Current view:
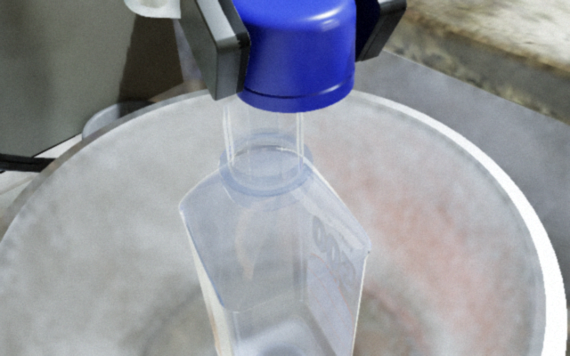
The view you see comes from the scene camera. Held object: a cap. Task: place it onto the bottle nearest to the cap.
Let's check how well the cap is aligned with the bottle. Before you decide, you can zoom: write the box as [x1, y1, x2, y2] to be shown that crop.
[170, 0, 440, 270]
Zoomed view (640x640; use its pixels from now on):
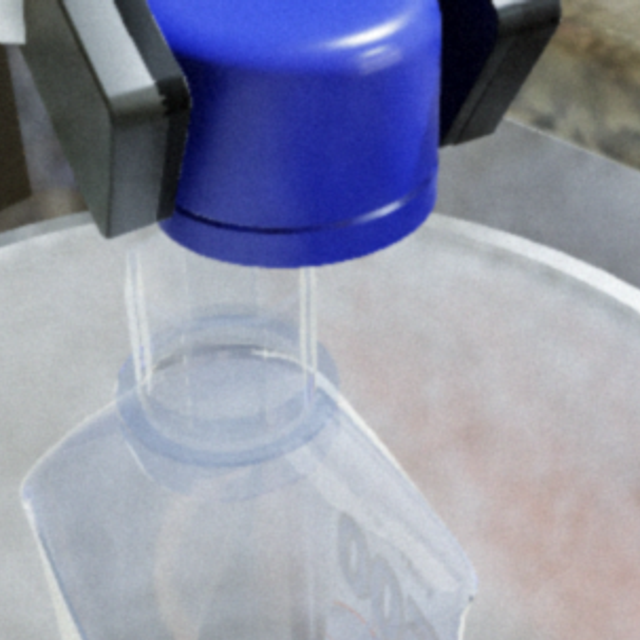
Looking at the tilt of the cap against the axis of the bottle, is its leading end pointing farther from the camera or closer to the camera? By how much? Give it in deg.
closer, 3°
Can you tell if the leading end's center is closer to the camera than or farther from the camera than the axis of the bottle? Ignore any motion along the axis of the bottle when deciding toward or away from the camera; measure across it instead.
closer
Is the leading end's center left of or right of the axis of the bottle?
right
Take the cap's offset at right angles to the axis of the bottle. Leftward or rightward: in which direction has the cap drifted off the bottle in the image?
Rightward
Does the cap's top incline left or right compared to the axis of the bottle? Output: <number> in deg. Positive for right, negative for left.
-1
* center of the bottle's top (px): [220, 267]
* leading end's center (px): [293, 191]
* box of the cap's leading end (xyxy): [151, 128, 435, 267]
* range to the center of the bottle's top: 14.7 cm
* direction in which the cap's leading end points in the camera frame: [0.06, 0.76, 0.64]
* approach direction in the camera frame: [0.03, 0.73, 0.68]
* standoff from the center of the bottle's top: 18 mm
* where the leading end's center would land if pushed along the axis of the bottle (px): [295, 322]
